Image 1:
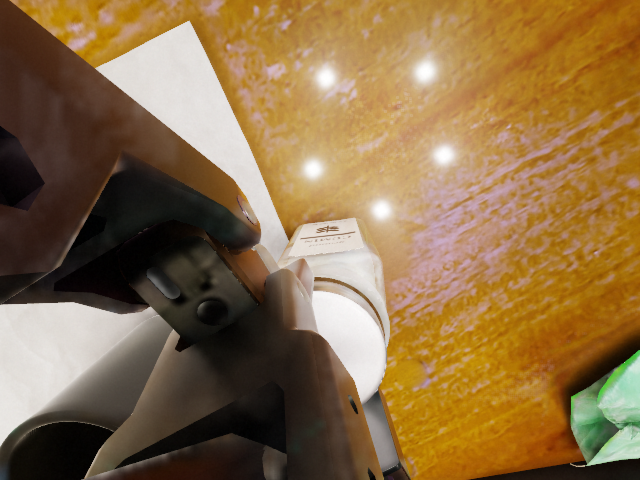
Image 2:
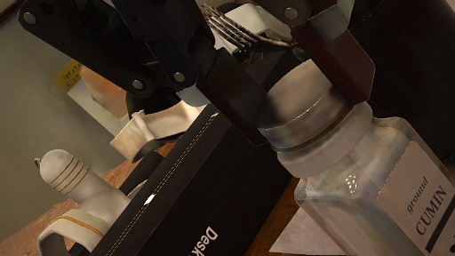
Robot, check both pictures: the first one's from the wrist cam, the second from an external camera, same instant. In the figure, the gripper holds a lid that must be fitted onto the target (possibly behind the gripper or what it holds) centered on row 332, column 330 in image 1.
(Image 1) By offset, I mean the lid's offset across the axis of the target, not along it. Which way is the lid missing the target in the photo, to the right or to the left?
It's missing it to the left.

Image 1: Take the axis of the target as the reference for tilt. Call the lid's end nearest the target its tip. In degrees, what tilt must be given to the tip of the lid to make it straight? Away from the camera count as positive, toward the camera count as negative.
-5°

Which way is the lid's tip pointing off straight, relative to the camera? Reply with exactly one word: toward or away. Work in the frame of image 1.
away

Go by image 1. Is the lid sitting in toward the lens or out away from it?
out
